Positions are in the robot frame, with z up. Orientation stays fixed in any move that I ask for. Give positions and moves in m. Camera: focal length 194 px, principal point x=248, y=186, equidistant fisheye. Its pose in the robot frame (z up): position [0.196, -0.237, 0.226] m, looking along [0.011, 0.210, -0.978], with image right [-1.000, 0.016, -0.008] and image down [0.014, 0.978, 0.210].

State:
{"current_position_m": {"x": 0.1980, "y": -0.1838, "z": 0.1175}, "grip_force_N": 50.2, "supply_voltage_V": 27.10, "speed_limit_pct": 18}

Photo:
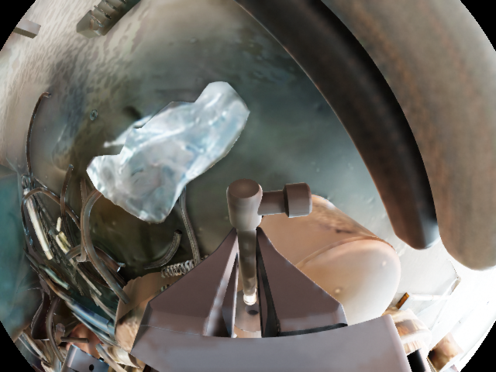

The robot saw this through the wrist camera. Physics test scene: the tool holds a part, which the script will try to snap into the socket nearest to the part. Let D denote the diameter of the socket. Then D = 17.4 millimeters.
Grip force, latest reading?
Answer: 50.2 N
